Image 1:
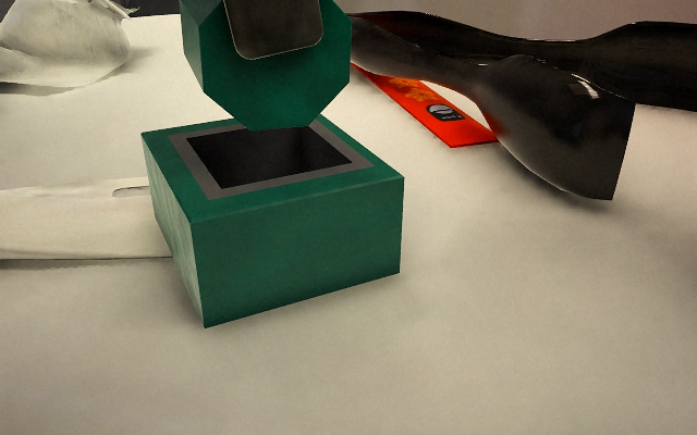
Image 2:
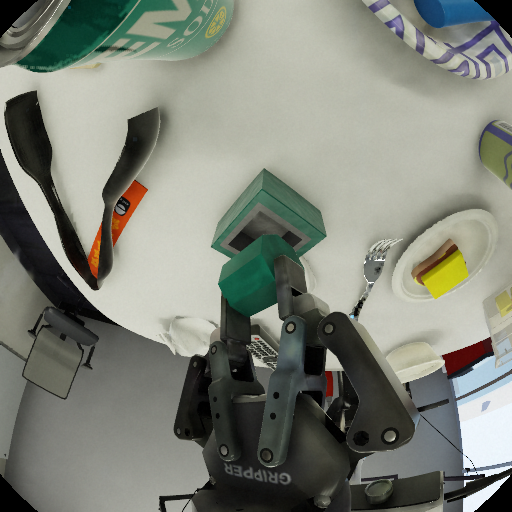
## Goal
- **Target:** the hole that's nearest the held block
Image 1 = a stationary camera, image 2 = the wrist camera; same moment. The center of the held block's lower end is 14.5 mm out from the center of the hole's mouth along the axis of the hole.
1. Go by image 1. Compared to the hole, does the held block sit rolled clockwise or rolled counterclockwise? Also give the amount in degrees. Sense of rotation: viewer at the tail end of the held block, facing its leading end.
Clockwise, 6°
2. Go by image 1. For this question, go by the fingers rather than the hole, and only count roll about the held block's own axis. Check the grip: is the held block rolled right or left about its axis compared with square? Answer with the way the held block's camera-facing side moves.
Right
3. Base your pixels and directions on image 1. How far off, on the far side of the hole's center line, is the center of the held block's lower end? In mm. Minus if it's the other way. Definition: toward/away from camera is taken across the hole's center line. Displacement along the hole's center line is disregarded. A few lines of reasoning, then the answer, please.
Image 1: leading end at (263, 105), hole at (265, 150)
Image 2: leading end at (264, 255), hole at (264, 242)
Let g be the gap along the axis, d the offset away from image 1's camera, and s the offset to the right in image 1
s ≈ 0.1 mm
In image 1 it looks 13.2 mm out along the axis: 0.92 g + 0.39 d = 13.2
In image 2 it looks 0.3 mm across the axis (right is positive): -0.81 d - 0.59 s = 0.3
Solving: g = 14.5 mm, d = -0.4 mm
Final answer: -0.4
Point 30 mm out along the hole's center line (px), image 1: (259, 52)
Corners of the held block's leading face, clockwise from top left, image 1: (218, 87), (277, 83), (314, 125), (244, 132)
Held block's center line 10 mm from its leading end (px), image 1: (262, 72)
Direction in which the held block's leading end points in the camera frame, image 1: [-0.04, 0.87, 0.49]
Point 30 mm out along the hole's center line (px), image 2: (262, 272)
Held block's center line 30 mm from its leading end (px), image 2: (261, 289)
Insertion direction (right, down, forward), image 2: [0.07, -0.71, 0.70]
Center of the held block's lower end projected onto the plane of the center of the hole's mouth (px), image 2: (264, 241)
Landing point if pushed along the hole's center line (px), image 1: (266, 150)
